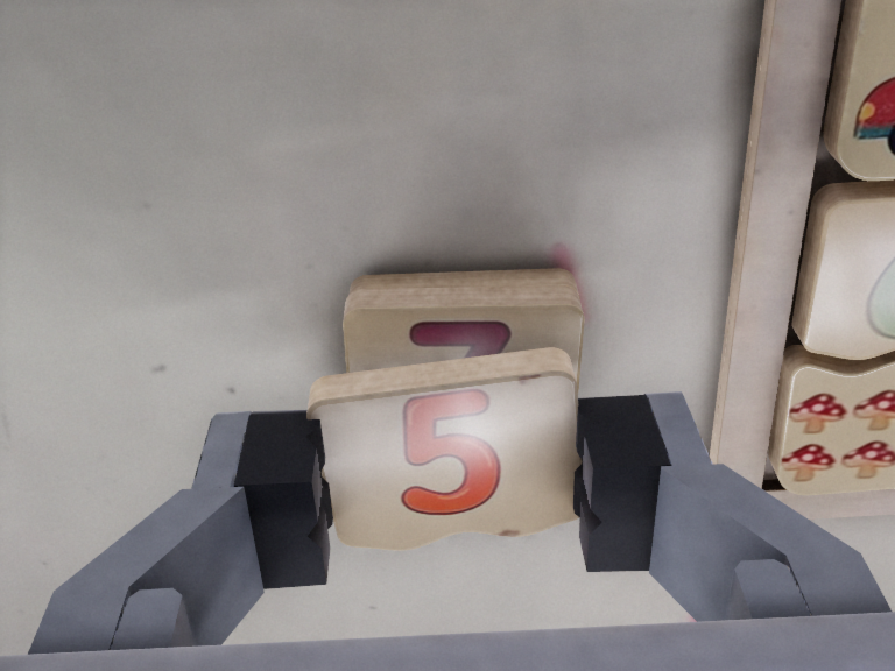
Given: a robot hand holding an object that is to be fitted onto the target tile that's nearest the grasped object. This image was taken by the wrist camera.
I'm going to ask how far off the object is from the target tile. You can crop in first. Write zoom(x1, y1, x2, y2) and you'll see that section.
zoom(150, 110, 660, 620)
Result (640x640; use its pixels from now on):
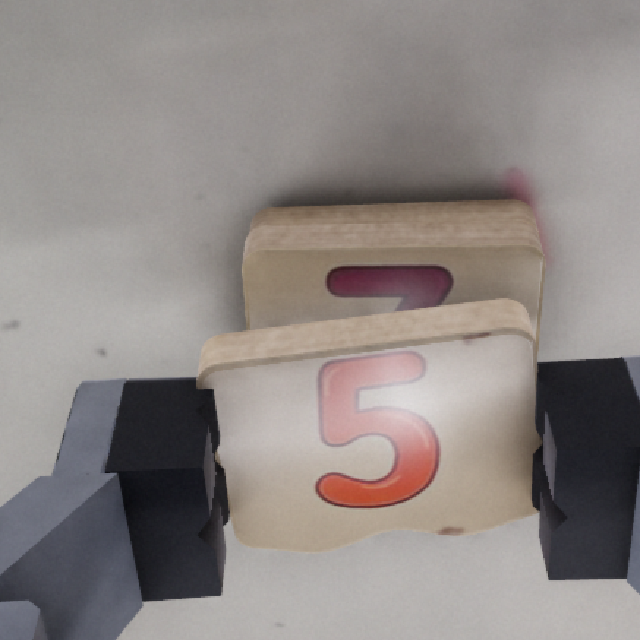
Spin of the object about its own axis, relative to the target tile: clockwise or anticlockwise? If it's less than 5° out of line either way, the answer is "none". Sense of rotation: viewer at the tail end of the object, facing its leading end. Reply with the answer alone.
anticlockwise
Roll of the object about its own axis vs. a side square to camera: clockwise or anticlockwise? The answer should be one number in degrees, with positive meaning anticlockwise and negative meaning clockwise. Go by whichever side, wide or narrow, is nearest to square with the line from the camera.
5
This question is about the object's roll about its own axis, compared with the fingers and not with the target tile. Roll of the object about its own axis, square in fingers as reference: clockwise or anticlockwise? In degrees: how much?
anticlockwise, 6°
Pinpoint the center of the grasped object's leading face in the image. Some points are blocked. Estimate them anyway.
x=377, y=417
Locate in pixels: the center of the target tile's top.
x=393, y=346
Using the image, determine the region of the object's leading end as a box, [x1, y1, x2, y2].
[195, 294, 541, 527]
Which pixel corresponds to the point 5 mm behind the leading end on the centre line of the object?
x=379, y=446
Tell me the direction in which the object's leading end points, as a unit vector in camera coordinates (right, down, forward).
[-0.03, -0.54, 0.84]
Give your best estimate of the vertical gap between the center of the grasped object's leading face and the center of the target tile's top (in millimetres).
13.4 mm
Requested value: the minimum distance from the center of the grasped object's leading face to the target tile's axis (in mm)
2.4 mm
